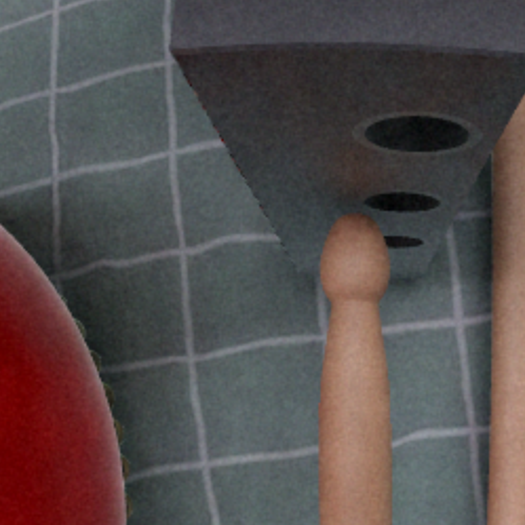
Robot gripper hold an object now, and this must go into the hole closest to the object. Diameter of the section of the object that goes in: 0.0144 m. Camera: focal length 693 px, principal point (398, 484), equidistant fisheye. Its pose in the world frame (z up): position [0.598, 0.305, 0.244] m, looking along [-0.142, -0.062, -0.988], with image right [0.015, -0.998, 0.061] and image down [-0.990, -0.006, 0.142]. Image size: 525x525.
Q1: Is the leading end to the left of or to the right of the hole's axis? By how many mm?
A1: Left, 9.5 mm
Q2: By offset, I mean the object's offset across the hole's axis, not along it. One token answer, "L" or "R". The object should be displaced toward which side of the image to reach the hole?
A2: R
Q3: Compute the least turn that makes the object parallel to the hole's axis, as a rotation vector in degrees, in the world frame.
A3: [0, 1, -1]
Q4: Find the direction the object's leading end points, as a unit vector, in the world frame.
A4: [1.00, 0.01, 0.01]
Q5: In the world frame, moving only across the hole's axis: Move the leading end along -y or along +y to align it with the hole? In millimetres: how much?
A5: -y, 9.5 mm
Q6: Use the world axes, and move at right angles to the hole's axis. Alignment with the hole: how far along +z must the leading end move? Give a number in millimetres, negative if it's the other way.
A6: -0.3
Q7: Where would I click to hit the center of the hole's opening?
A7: (401, 202)
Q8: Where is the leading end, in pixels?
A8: (355, 214)
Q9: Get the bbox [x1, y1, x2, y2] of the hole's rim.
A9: [363, 192, 440, 212]
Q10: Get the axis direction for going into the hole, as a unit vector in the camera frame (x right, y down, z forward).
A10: [0.02, -0.99, -0.14]
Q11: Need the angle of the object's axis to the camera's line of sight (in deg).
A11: 76°
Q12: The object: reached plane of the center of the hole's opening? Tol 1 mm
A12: No
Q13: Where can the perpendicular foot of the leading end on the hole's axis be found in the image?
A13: (401, 216)
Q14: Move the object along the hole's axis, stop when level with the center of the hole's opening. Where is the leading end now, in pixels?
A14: (355, 201)
